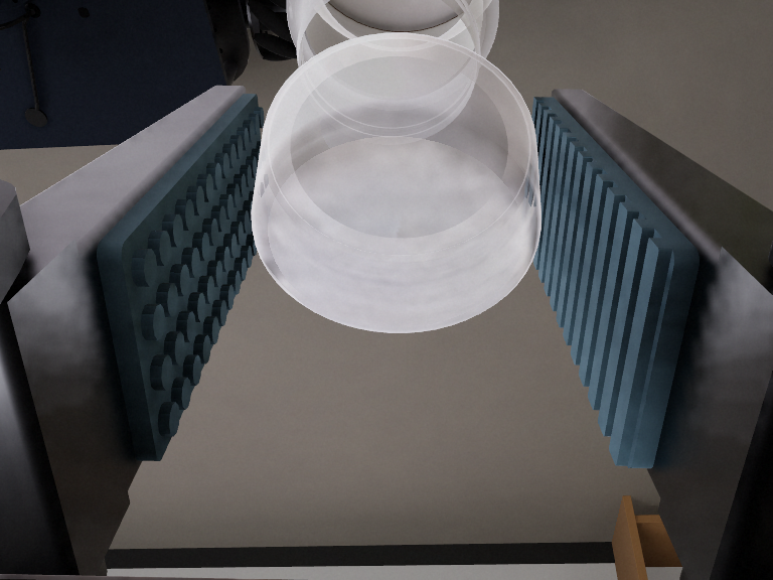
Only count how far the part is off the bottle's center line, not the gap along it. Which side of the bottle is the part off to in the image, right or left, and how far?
Right, 2.8 mm
